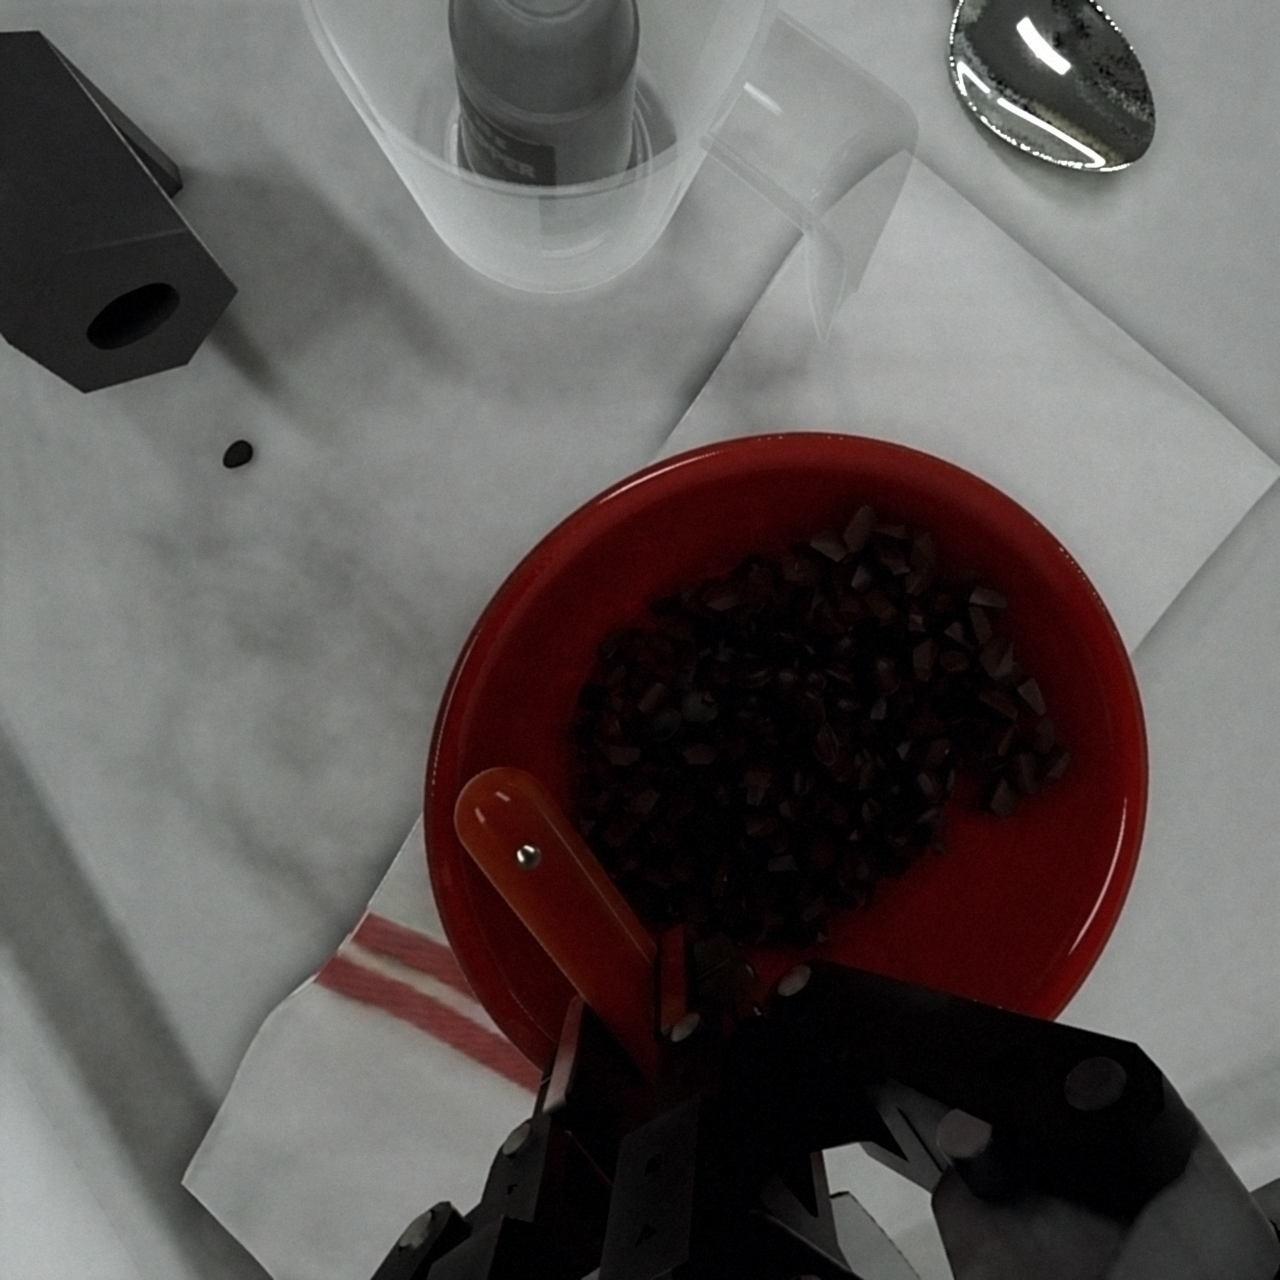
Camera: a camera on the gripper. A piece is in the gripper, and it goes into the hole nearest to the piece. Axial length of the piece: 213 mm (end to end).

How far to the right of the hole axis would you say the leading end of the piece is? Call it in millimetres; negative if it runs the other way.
0

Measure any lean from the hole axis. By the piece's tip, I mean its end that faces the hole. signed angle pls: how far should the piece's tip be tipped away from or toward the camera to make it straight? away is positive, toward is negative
+9°

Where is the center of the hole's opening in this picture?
(134, 316)

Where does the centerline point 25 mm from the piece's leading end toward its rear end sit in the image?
(555, 884)

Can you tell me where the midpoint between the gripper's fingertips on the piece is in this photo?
(661, 997)

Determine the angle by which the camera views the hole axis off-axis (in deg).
54

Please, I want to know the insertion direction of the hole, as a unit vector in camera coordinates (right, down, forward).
[-0.61, -0.79, 0.06]

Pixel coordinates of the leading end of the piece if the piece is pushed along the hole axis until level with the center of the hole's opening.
(131, 317)

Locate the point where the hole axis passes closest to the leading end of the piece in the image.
(477, 775)

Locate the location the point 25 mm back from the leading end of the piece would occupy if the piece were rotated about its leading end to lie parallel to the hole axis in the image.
(558, 888)
